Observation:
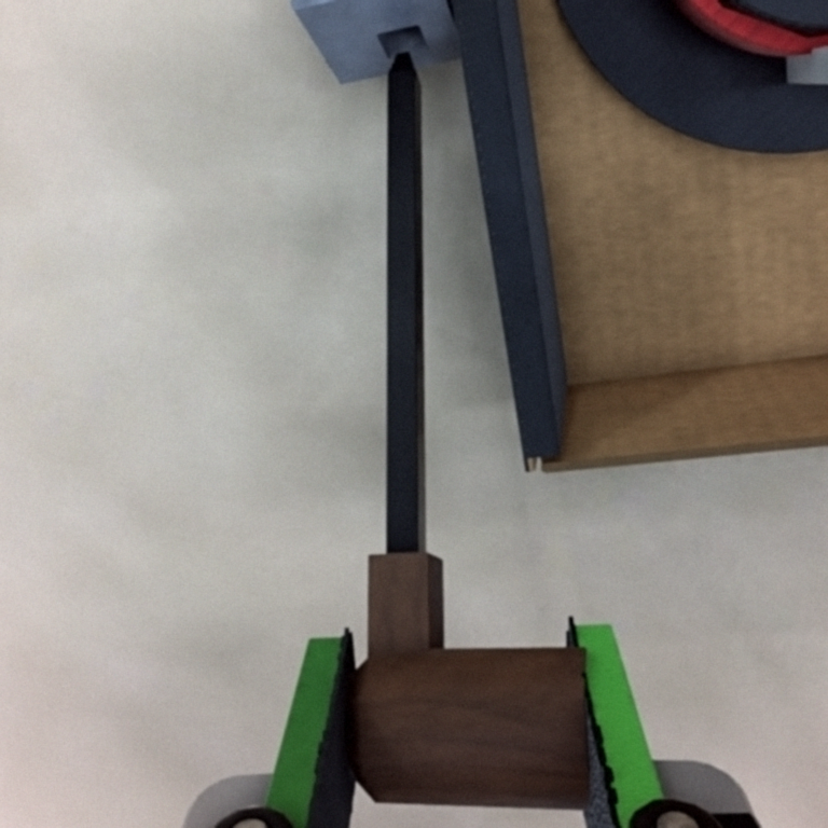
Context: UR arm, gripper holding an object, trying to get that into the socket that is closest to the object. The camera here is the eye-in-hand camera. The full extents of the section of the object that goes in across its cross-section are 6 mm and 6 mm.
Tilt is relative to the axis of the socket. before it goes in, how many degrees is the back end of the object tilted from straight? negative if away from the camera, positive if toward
+6°

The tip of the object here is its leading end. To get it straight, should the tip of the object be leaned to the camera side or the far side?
Lean it 6° to the camera side.

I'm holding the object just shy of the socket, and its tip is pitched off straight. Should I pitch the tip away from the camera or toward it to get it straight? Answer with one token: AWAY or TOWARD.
TOWARD

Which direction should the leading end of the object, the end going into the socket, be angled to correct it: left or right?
left

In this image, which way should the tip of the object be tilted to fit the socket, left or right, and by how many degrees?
Left, 4 degrees

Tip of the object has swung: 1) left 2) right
2

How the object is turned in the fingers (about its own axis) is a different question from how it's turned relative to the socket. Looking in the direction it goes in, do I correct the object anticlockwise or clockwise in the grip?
clockwise

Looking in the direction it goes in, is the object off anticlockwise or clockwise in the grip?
anticlockwise

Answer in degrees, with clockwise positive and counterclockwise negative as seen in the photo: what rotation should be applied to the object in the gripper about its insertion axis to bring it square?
+11°

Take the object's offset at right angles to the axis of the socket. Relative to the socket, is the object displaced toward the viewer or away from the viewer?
Away from the viewer

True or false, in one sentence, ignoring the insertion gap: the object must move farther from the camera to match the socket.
False, it must not move farther from the camera.

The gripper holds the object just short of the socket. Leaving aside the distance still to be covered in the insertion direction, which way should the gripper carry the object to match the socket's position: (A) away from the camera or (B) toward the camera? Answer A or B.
B
